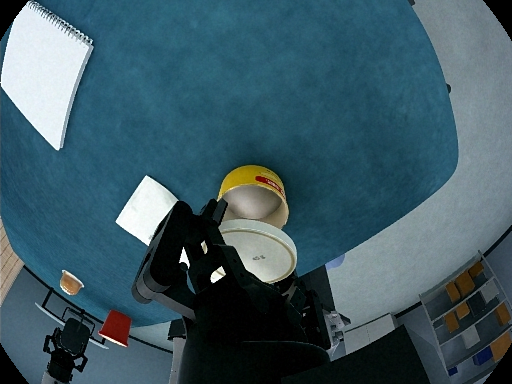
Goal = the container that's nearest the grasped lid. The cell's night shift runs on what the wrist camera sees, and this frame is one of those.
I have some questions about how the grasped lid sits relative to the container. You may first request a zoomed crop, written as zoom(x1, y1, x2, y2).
zoom(180, 150, 340, 310)
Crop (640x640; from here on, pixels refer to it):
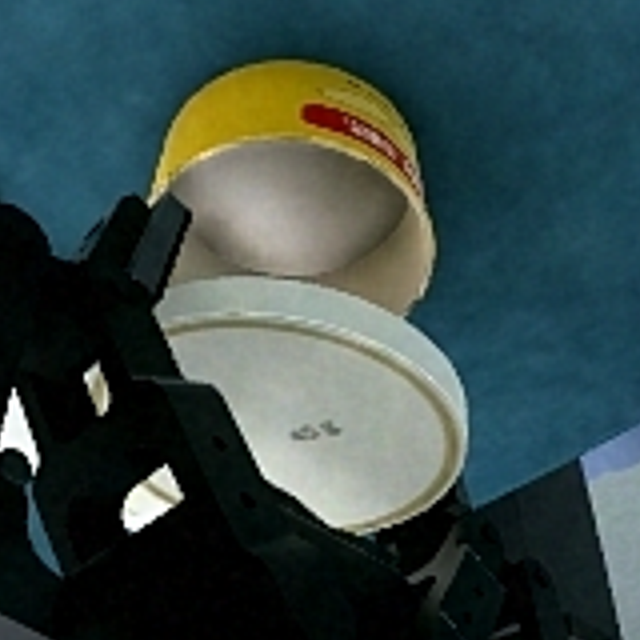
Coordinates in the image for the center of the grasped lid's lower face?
[276, 411]
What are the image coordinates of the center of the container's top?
[285, 262]
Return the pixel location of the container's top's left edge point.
[135, 253]
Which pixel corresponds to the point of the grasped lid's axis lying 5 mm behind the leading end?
[273, 431]
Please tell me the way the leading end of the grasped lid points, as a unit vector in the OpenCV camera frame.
[0.11, -0.58, 0.80]
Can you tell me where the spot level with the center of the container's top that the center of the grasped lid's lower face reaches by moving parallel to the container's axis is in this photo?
[284, 266]
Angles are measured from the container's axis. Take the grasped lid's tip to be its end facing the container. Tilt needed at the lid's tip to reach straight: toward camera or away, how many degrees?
Away, 2°
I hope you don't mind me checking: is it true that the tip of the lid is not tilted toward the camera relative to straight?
No
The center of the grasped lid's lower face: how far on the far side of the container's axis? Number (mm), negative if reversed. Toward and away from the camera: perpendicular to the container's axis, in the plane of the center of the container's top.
1.4
